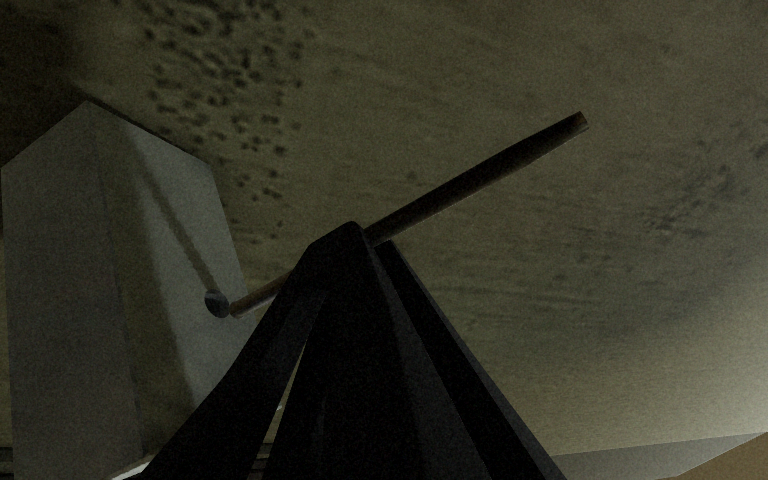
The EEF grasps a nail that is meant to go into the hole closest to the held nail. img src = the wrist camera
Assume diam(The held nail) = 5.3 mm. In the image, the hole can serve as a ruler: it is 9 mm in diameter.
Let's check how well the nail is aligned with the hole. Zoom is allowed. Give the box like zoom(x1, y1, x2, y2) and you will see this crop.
zoom(180, 230, 330, 380)
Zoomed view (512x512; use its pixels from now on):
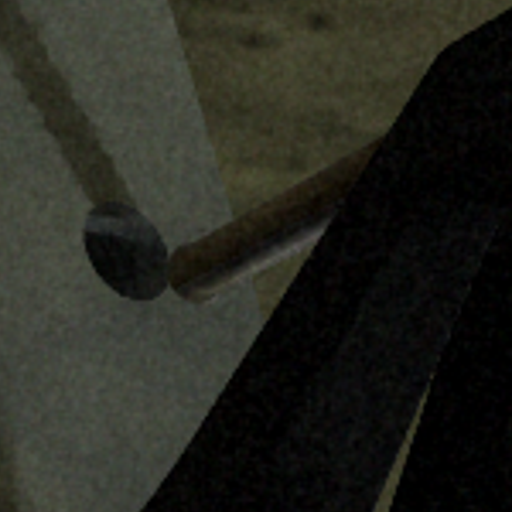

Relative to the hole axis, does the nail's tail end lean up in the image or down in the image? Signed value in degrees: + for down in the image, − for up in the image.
0

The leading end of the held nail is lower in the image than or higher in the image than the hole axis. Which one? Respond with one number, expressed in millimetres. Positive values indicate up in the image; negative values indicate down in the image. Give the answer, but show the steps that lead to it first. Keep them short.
Leading end at (188, 277), hole at (128, 250)
Gap along the axis ≈ 3.1 mm
Pushed straight in, it lands at (160, 294)
Its miss has a component of 53.5 px down in the image
Scale that way ≈ 12.08 px/mm
Offset = 53.5 / 12.08 = 4.4 mm
So: -4.4

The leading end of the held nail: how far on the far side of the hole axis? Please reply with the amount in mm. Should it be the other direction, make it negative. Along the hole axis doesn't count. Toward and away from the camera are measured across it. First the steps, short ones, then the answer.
Leading end at (188, 277), hole at (128, 250)
Gap along the axis ≈ 3.1 mm
Pushed straight in, it lands at (160, 294)
Its miss has a component of 4.6 px away from the camera
Scale that way ≈ 8.07 px/mm
Offset = 4.6 / 8.07 = 0.6 mm
So: 0.6

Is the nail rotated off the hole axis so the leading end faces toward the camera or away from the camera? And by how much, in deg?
Away, 14°

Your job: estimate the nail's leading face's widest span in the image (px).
64 px

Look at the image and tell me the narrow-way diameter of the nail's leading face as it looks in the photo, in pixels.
54 px

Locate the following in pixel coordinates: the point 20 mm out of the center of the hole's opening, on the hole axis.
(321, 138)

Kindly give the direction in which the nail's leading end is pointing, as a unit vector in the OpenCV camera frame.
[-0.80, 0.43, 0.43]
